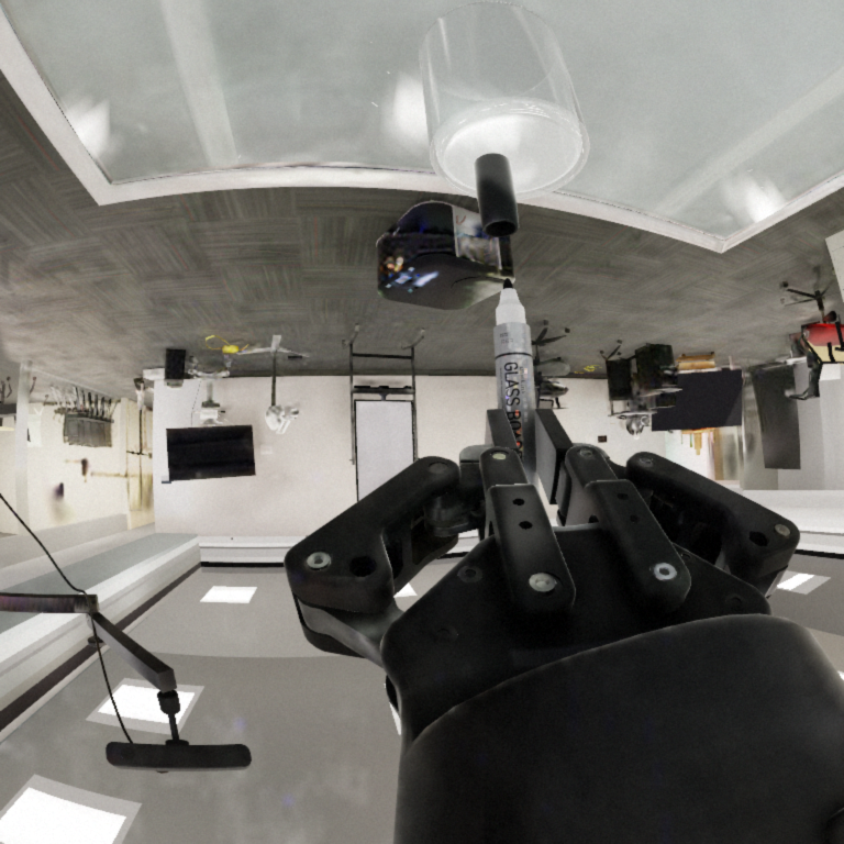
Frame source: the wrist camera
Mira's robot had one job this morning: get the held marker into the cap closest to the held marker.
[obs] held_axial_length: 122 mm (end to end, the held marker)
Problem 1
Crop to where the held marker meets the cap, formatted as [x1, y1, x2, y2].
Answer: [420, 200, 560, 340]
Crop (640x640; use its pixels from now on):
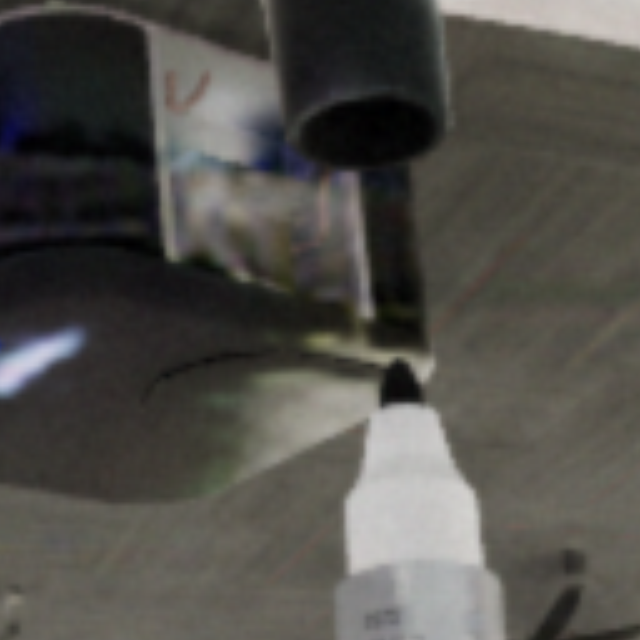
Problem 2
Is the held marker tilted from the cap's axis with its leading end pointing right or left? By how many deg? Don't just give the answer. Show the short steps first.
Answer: Leading end at (397, 359)
20 mm back along its center line: (414, 549)
If it were straight, that would be at (417, 553)
The difference has a component of 2.7 px left
At about 10.58 px/mm, that's 2.7 / 10.58 = 0.3 mm
Its rear end leans asin(0.3 / 20) = 1° that way, so its leading end points right
Final answer: right, 1°
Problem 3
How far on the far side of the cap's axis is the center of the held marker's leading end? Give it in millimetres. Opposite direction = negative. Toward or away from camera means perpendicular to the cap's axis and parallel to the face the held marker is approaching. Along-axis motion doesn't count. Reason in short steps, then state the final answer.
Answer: Leading end at (397, 359), cap at (368, 132)
Gap along the axis ≈ 20.1 mm
Pushed straight in, it lands at (377, 180)
Its miss has a component of 48.6 px away from the camera
Scale that way ≈ 4.95 px/mm
Offset = 48.6 / 4.95 = 9.8 mm
Final answer: 9.8
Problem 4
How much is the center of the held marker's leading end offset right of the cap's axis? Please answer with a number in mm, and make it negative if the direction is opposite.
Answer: 0.2
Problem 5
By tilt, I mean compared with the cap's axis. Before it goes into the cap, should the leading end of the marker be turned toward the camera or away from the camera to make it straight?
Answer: toward
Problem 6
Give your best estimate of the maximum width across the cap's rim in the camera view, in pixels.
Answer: 138 px
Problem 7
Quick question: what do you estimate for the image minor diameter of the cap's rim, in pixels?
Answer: 69 px
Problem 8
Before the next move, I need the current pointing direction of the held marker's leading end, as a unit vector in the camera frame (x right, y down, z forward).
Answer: [-0.01, -0.99, 0.15]
